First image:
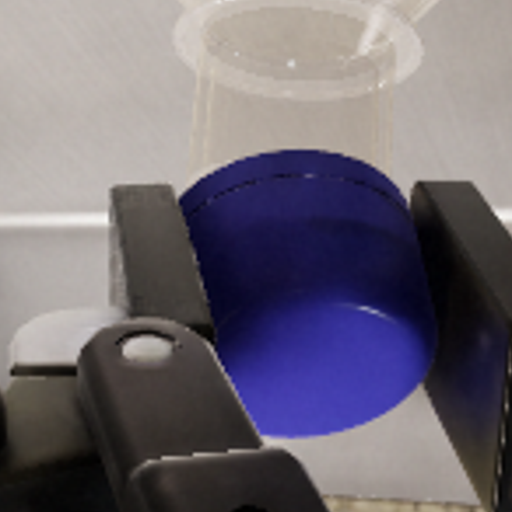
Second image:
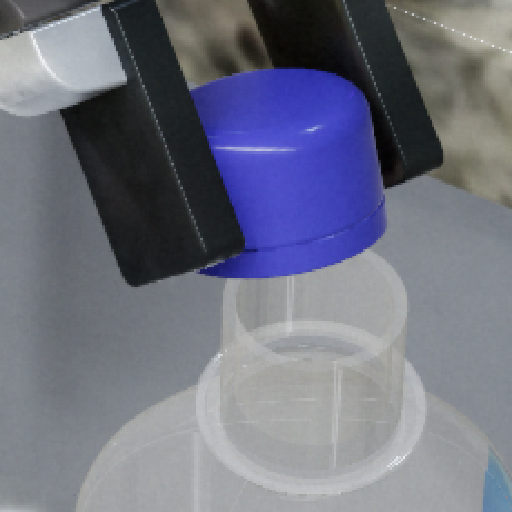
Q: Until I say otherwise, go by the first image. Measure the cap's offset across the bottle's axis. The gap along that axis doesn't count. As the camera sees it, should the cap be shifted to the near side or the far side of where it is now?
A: the far side

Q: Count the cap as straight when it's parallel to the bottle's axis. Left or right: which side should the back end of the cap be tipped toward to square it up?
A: Left

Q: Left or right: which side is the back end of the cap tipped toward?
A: Right

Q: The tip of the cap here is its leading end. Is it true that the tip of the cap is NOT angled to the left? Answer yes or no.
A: no

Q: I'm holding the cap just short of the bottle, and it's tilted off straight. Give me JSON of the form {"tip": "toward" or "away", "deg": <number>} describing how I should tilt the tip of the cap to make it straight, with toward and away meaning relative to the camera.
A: {"tip": "toward", "deg": 23}

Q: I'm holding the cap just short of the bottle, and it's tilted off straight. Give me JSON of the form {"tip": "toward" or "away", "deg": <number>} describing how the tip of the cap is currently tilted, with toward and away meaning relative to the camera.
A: {"tip": "away", "deg": 23}

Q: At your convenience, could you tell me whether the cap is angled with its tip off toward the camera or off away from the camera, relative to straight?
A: Away
